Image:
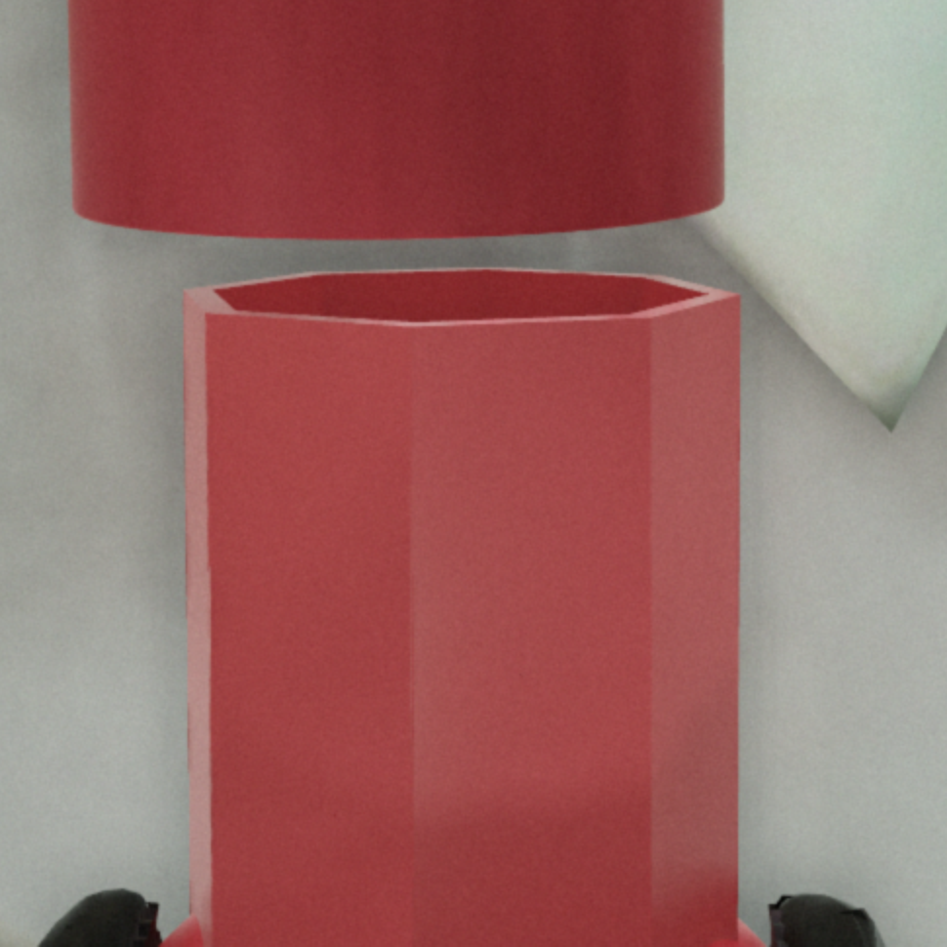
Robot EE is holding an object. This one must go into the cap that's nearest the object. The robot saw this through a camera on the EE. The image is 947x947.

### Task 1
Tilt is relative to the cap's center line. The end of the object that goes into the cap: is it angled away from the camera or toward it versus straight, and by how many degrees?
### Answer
Away from the camera, 3.0°

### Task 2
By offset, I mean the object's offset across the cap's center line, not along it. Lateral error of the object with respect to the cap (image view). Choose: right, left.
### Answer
Right

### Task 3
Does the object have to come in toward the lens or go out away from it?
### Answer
out

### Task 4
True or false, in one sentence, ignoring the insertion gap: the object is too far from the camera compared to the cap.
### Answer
False, it is not too far from the camera.
